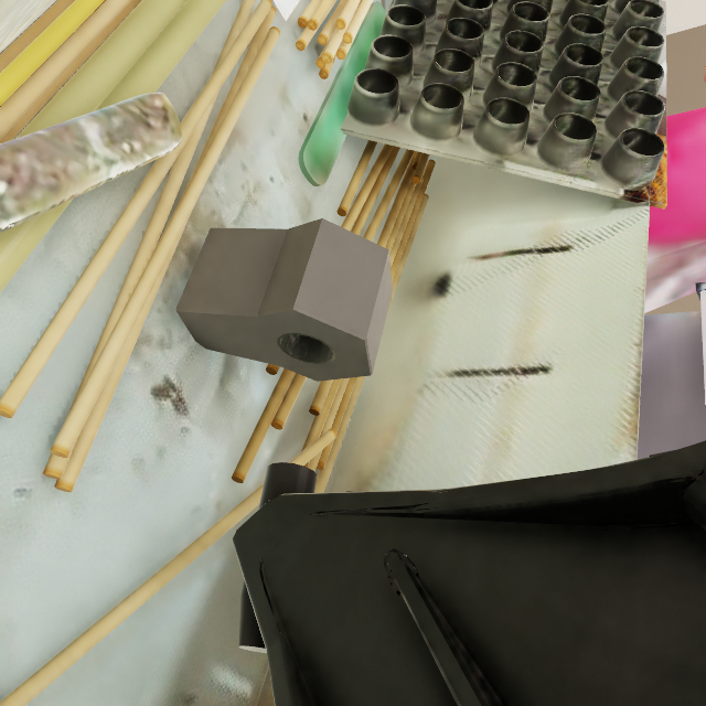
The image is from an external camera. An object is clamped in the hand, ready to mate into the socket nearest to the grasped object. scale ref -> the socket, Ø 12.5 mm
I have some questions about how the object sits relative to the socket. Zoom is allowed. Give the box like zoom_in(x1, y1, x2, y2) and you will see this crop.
zoom_in(170, 270, 410, 510)
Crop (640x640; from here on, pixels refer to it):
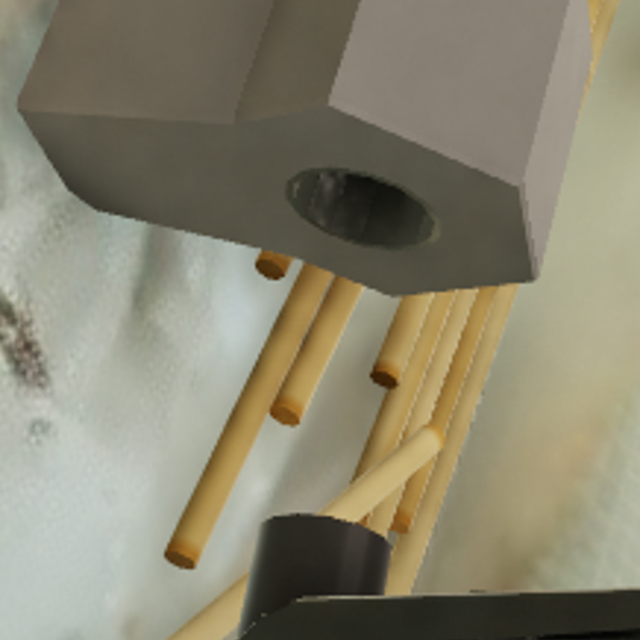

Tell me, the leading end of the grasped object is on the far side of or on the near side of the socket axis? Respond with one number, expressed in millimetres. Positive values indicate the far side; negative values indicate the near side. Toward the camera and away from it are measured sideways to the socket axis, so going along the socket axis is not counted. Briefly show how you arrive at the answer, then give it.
Leading end at (325, 540), socket at (363, 210)
Gap along the axis ≈ 28.4 mm
Pushed straight in, it lands at (416, 220)
Its miss has a component of 5.4 px to the near side
Scale that way ≈ 5.26 px/mm
Offset = 5.4 / 5.26 = 1.0 mm
Answer: -1.0

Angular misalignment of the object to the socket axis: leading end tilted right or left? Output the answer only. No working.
left

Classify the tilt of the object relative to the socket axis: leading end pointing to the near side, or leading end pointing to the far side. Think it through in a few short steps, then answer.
If it were straight, the object would be seen about 75° from end-on
It's seen about 70° from end-on
Its back end leans 75 - 70 = 5° to the near side, so its leading end points to the far side
Answer: far side
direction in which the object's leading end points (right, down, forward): [0.12, -0.84, 0.52]
